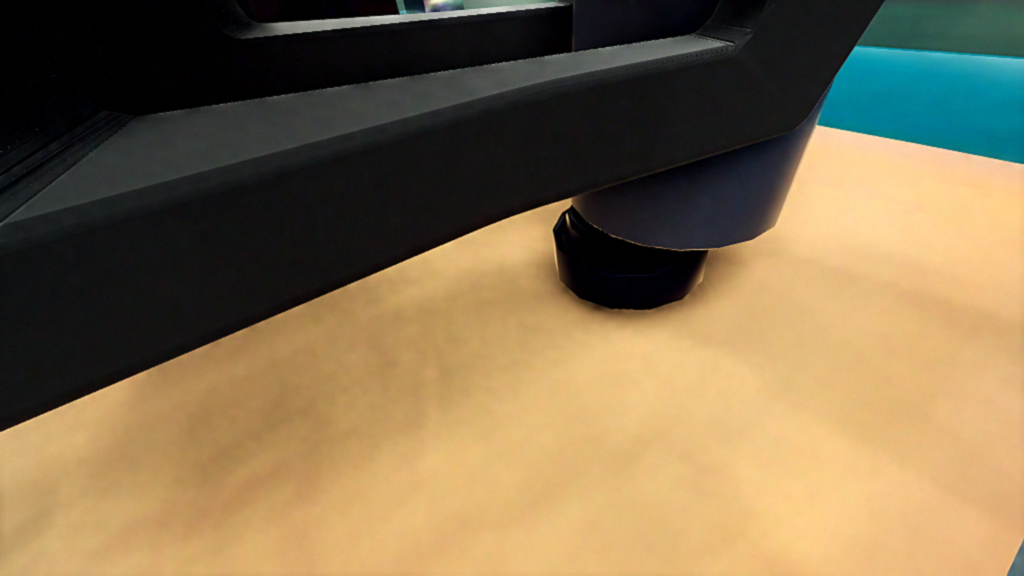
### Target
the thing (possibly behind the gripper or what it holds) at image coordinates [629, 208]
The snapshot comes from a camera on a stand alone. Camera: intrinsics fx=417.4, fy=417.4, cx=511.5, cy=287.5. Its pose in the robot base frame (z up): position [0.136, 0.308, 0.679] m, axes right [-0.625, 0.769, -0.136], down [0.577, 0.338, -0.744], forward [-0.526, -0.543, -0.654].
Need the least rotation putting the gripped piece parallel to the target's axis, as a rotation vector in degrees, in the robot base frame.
[2, 3, 0]

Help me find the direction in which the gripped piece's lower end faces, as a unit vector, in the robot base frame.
[0.06, -0.03, -1.00]

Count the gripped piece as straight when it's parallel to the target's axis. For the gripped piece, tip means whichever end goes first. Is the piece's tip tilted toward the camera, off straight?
Yes.

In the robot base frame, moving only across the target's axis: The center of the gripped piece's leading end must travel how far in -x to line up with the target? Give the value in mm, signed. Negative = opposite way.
-3.4

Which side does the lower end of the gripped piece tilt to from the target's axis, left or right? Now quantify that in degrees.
left, 3.2°

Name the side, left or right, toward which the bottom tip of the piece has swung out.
left

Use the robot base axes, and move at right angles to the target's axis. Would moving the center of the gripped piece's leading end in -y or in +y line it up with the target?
-y
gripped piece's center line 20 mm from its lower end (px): [696, 50]
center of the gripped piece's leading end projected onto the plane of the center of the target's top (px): [667, 205]
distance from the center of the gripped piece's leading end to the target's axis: 5.8 mm
